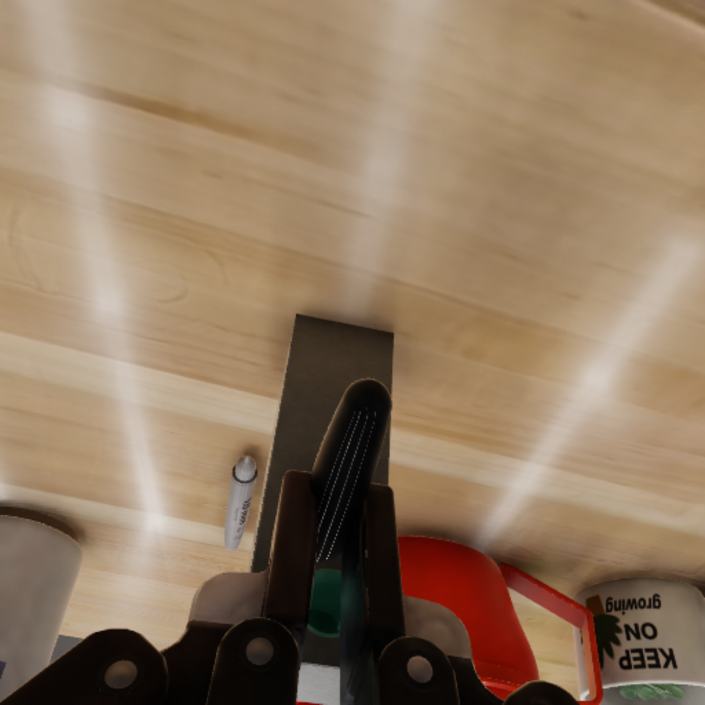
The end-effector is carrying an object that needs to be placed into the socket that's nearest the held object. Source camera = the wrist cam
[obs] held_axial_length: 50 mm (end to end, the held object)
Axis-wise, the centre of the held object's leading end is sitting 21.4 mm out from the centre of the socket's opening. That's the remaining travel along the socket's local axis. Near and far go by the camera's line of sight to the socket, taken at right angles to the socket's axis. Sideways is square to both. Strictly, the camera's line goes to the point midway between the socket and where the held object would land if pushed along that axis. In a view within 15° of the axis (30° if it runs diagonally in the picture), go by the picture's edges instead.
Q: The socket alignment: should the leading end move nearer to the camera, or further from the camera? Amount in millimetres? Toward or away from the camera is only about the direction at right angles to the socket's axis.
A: nearer, 3.2 mm

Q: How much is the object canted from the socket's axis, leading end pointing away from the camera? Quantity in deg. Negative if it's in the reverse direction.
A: -7

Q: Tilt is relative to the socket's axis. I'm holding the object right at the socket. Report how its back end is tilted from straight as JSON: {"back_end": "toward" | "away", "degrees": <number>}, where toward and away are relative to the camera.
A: {"back_end": "away", "degrees": 7}

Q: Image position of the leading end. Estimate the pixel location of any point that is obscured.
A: (320, 538)

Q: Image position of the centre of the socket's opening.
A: (331, 600)

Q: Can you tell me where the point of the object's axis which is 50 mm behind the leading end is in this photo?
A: (372, 387)

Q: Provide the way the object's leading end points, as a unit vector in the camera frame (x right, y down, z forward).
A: [-0.21, 0.72, 0.67]

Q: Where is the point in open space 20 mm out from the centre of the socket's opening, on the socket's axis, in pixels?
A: (347, 571)

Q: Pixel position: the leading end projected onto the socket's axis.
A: (349, 569)

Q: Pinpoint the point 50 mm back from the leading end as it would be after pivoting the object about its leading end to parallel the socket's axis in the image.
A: (372, 418)

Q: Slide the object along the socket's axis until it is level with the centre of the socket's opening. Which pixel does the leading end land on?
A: (306, 572)

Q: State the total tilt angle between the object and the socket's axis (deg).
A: 8°
